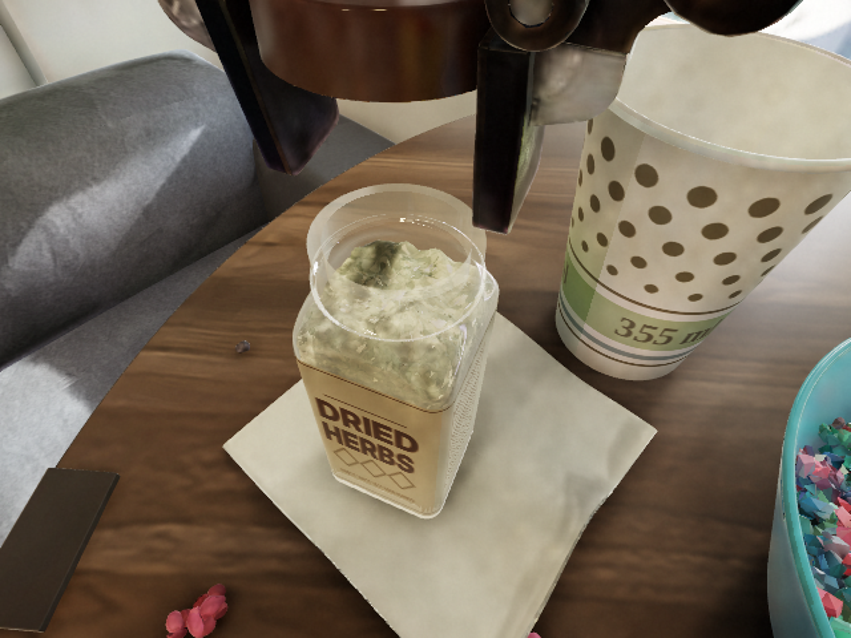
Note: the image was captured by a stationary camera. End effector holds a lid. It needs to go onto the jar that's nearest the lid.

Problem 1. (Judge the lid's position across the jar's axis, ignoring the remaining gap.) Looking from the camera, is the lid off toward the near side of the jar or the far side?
Far side
